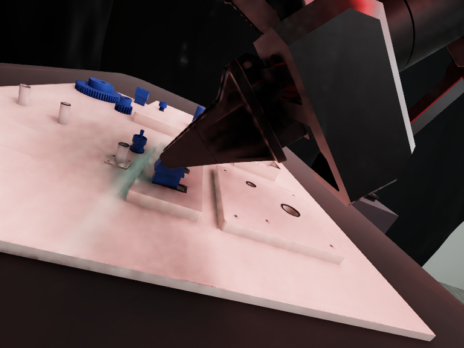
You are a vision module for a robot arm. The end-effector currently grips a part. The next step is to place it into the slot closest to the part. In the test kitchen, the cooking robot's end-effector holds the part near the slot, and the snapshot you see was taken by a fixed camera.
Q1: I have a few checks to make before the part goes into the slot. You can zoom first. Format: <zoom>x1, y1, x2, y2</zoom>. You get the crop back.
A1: <zoom>110, 130, 210, 230</zoom>
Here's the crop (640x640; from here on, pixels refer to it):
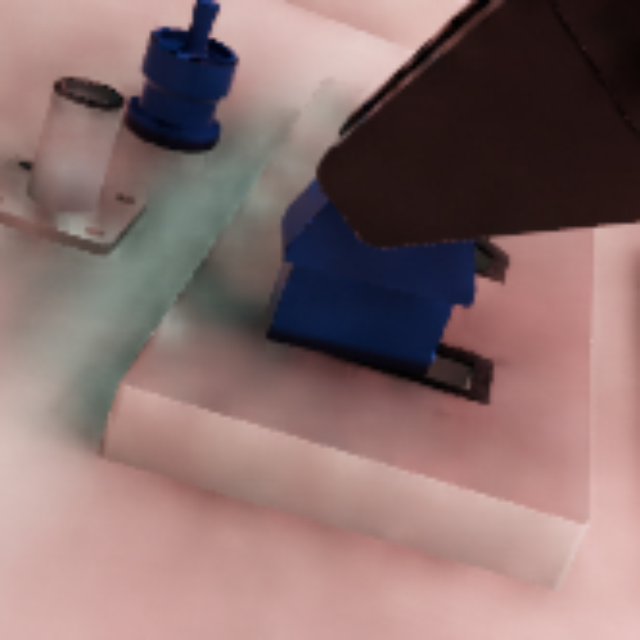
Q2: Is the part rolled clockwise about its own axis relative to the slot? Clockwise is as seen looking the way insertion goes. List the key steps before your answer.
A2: Across its lower end, its midline runs from (265, 325) to (423, 361)
Matched to the slot, that would run from (267, 317) to (423, 370)
So it's rolled about 13° counterclockwise
=> No
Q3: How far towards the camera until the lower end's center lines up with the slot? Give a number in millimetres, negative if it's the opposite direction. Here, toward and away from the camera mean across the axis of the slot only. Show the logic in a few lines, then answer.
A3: Lower end at (346, 344), slot at (393, 350)
Gap along the axis ≈ 1.0 mm
Pushed straight in, it lands at (343, 351)
Its miss has a component of 16.8 px towards the camera
Scale that way ≈ 3.95 px/mm
Offset = 16.8 / 3.95 = 4.3 mm
=> -4.3
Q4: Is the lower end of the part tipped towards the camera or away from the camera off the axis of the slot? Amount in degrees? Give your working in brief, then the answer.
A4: If it were straight, the part would be seen about 63° from end-on
It's seen about 63° from end-on
Its rear end leans 63 - 63 = 0°
=> 0 degrees
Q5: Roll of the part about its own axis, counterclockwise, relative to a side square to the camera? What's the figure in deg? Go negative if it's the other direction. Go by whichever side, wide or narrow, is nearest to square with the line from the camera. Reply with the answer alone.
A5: 13
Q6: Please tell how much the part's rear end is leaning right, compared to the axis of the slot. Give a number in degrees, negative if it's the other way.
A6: 1
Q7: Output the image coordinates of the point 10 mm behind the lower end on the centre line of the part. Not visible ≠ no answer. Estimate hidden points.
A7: (374, 269)
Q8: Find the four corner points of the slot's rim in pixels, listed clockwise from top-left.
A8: (317, 310), (475, 362), (470, 391), (305, 337)
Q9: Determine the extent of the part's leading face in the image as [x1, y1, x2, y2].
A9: [264, 312, 426, 375]
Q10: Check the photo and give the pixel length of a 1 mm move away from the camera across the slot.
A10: 3.8
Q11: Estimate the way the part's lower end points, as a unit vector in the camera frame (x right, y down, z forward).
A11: [-0.41, 0.86, 0.31]
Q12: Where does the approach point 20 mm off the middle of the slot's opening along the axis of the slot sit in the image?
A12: (448, 202)
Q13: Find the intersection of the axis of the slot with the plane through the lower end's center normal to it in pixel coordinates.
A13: (395, 343)
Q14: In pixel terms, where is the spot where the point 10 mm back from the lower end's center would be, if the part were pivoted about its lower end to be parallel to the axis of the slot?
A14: (373, 269)
